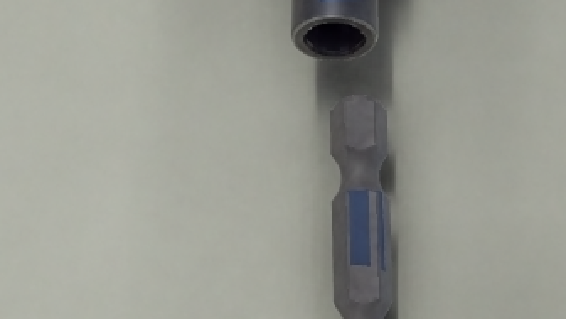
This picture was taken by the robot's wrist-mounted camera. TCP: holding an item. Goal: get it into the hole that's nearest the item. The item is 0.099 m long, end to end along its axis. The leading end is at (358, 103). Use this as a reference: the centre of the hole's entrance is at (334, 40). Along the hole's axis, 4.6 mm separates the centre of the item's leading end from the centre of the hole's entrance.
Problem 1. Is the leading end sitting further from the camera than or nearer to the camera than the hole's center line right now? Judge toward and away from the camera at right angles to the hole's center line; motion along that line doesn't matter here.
further

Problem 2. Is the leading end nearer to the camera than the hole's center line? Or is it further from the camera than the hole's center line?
further

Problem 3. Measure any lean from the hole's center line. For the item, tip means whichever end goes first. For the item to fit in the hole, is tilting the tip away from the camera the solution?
Yes

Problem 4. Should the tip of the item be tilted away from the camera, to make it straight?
Yes
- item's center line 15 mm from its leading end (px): (361, 219)
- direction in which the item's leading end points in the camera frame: [-0.02, -0.98, 0.21]
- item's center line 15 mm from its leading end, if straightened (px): (358, 216)
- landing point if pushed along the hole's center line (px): (358, 69)
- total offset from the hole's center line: 7.5 mm
